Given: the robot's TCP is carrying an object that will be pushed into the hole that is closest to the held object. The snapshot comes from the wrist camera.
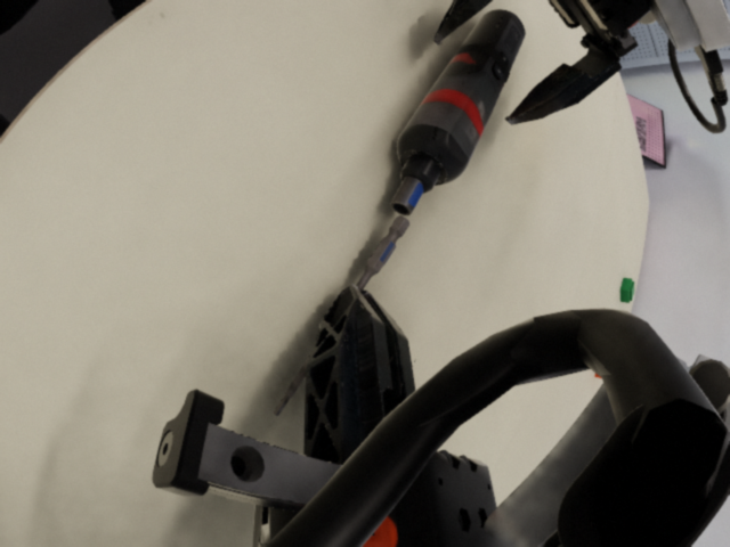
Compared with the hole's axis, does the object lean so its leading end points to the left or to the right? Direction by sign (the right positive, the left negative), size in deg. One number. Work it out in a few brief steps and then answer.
Leading end at [404, 219]
50 mm back along its center line: [339, 318]
If it were straight, that would be at [347, 322]
The difference has a component of 8.8 px to the left
At about 2.5 px/mm, that's 8.8 / 2.5 = 3.5 mm
Its tail end leans asin(3.5 / 50) = 4° that way, so its leading end points to the right
=> 4
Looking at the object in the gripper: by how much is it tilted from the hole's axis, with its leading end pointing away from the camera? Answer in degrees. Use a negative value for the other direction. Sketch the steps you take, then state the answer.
If it were straight, the object would be seen about 65° from end-on
It's seen about 71° from end-on
Its tail end leans 71 - 65 = 6° further from the camera, so its leading end points nearer to the camera
=> -6
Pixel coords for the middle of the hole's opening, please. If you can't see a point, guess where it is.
[400, 209]
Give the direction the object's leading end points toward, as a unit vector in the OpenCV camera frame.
[0.54, -0.83, 0.14]
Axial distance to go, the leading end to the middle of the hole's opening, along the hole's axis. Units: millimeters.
3.7 mm
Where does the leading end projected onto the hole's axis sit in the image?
[396, 215]
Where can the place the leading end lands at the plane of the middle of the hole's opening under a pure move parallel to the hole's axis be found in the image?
[408, 212]
